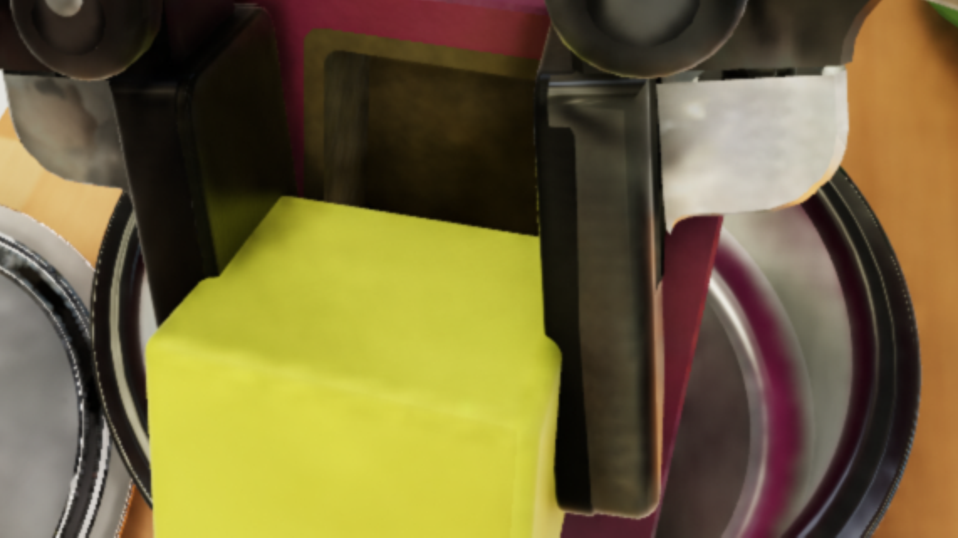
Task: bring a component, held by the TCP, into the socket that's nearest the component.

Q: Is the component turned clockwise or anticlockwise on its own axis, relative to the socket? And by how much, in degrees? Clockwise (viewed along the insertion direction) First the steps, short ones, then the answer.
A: Across its leading end, its midline runs from [275, 320] to [576, 384]
Matched to the socket, that would run from [275, 313] to [575, 392]
So it's rolled about 3° anticlockwise
Answer: 3° anticlockwise

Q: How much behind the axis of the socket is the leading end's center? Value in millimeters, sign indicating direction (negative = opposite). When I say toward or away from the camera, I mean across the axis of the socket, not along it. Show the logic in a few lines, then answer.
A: Leading end at [417, 350], socket at [472, 208]
Gap along the axis ≈ 14.2 mm
Pushed straight in, it lands at [450, 261]
Its miss has a component of 57.8 px away from the viewer
Scale that way ≈ 7.51 px/mm
Offset = 57.8 / 7.51 = 7.7 mm
Answer: 7.7

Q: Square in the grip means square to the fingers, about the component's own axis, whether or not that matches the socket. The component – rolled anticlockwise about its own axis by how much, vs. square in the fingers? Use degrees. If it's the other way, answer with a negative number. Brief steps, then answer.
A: Across its leading end, its midline runs from [275, 320] to [576, 384]
Square in the fingers, that would run from [276, 334] to [577, 369]
So it's rolled about 6° clockwise
Answer: -6

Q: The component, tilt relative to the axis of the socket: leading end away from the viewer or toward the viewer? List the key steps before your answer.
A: Leading end at [417, 350]
20 mm back along its center line: [356, 478]
If it were straight, that would be at [358, 513]
The difference has a component of 27.8 px toward the viewer
At about 7.93 px/mm, that's 27.8 / 7.93 = 3.5 mm
Its tail end leans asin(3.5 / 20) = 10° that way, so its leading end points away from the viewer
Answer: Away

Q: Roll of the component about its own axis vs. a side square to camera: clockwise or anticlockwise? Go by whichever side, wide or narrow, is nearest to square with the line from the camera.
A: Anticlockwise

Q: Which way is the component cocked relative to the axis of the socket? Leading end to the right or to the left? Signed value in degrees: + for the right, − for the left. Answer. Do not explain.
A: 3

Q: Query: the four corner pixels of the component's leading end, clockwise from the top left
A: [274, 188], [589, 238], [565, 518], [276, 443]
